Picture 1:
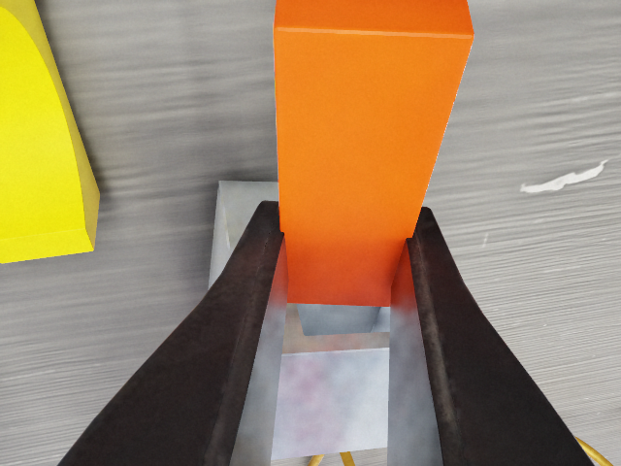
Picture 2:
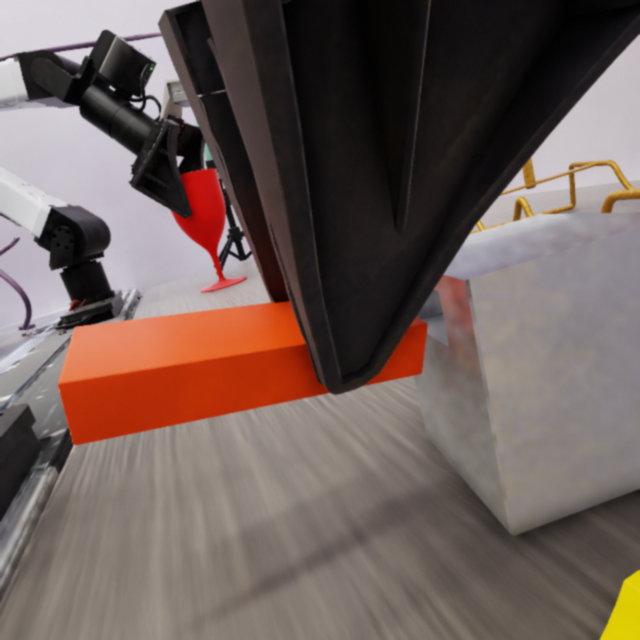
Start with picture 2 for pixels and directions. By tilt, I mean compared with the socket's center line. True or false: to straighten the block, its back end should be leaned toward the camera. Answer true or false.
false

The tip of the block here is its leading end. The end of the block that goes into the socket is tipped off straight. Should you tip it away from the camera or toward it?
toward

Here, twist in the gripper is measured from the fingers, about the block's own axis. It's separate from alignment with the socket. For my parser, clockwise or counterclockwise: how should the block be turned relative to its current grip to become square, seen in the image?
clockwise

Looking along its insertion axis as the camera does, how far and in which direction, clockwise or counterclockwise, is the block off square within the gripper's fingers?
It's 2.6° counterclockwise off square in the fingers.

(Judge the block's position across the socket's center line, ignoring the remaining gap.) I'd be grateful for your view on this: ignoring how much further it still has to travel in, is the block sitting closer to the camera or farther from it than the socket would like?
closer

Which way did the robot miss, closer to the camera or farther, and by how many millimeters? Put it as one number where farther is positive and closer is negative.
-4.5 mm

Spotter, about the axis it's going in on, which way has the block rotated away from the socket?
Clockwise

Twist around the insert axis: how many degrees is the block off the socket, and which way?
11.8°, clockwise

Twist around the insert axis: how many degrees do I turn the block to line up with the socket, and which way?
11.8°, counterclockwise

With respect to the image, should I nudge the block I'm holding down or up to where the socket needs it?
up

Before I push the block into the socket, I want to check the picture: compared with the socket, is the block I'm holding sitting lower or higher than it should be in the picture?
lower

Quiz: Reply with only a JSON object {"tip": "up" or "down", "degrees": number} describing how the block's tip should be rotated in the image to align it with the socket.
{"tip": "up", "degrees": 7.3}
